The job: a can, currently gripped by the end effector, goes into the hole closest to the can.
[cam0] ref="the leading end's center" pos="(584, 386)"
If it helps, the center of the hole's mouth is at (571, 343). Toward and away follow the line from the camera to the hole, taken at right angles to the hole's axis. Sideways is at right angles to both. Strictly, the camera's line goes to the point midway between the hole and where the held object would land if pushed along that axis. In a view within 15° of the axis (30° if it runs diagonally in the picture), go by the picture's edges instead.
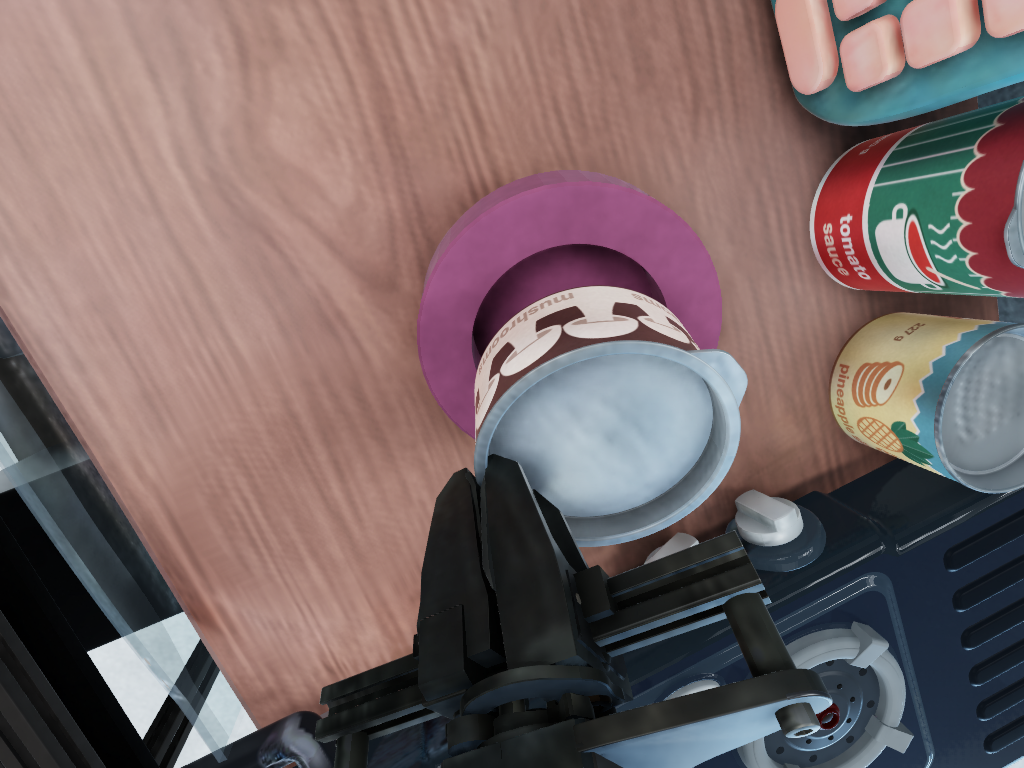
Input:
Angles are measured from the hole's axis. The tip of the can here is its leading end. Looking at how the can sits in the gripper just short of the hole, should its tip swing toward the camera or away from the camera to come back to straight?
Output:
Its tip should swing 4° away from the camera.

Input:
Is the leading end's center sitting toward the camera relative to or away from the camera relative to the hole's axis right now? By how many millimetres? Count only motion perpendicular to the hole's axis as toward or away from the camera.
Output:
away, 1 mm

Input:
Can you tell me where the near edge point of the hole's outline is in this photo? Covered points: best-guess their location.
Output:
(537, 251)

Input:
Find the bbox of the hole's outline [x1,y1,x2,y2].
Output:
[471, 244, 669, 425]

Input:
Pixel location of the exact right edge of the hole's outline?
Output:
(667, 307)

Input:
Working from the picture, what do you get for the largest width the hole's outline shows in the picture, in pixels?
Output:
201 px

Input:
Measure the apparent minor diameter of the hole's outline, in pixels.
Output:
177 px

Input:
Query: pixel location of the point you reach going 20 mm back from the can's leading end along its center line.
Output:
(598, 428)

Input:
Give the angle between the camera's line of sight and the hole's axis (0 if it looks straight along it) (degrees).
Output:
27°

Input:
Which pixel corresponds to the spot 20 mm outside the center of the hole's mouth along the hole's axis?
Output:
(581, 370)

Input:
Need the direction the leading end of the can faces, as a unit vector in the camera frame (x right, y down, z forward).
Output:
[-0.08, -0.56, 0.83]

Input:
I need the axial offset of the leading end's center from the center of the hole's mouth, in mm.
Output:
27 mm

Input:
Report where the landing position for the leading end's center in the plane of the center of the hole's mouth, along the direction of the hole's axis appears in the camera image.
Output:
(570, 347)

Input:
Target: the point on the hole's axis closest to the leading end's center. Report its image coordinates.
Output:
(585, 382)
